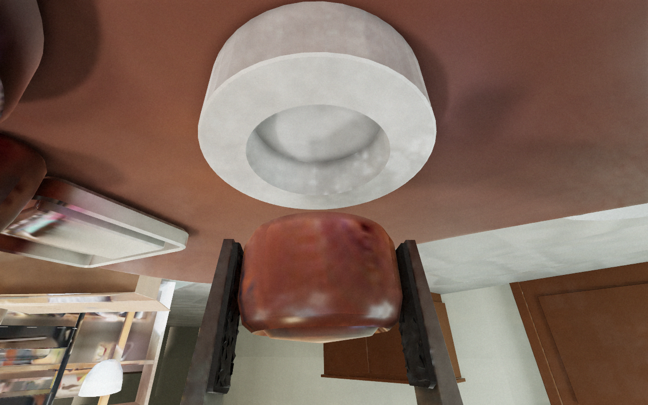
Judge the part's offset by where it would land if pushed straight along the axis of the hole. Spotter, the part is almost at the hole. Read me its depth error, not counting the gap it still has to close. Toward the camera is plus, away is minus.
-9.7 mm

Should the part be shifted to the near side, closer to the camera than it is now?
Yes
